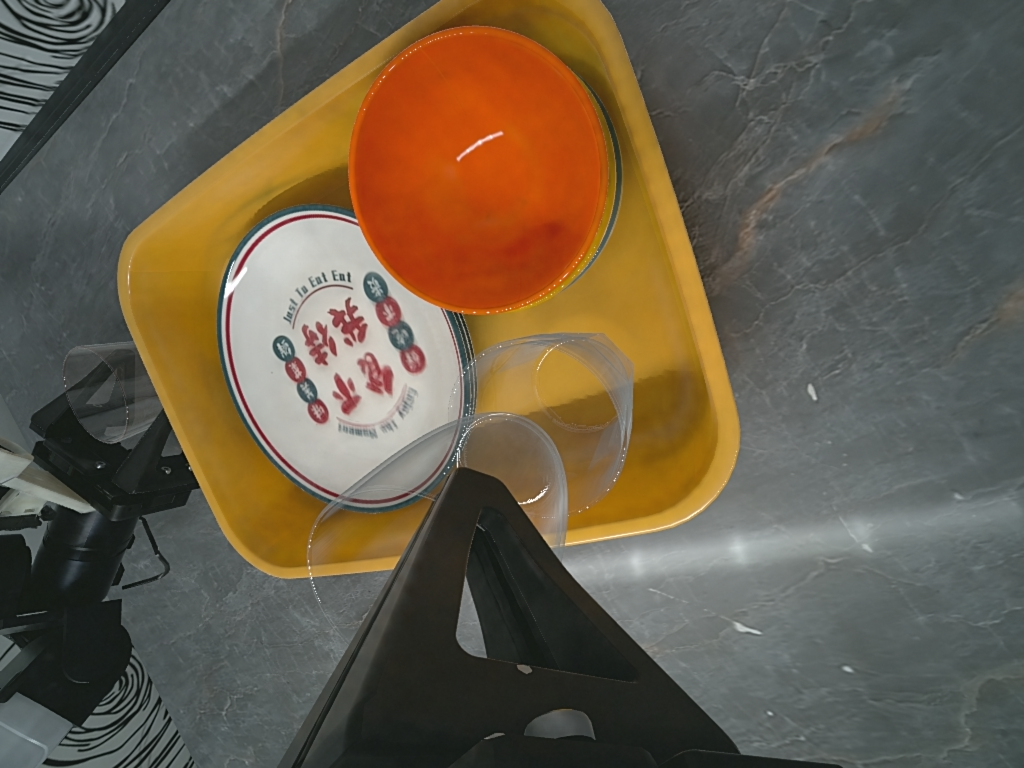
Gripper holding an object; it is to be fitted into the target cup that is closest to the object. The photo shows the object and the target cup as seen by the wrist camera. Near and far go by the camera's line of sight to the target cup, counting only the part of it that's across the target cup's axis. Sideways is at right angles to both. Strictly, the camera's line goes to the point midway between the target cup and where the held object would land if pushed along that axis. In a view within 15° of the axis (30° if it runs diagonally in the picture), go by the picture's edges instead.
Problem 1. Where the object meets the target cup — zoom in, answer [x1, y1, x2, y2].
[310, 260, 650, 600]
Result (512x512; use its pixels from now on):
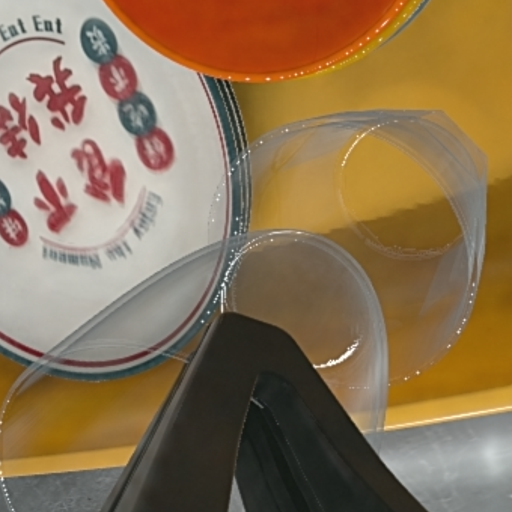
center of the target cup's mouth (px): (332, 260)
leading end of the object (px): (298, 304)
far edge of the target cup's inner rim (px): (254, 337)
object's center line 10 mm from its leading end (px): (287, 321)
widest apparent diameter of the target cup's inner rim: 272 px
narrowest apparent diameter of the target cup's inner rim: 237 px
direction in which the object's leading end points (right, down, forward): [0.31, -0.34, 0.89]
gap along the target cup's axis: 10.9 mm
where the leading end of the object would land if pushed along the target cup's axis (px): (313, 289)
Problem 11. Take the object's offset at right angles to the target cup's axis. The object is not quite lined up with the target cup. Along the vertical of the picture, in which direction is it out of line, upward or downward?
Downward
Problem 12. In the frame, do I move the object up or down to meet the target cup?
up
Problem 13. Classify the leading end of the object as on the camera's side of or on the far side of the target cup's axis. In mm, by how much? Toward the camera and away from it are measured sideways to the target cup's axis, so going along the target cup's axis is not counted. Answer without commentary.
far side, 11.8 mm
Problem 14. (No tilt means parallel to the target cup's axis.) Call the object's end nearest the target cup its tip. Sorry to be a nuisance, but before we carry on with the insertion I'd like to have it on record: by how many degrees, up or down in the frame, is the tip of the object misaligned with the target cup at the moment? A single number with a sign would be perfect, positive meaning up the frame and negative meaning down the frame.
+6.3°
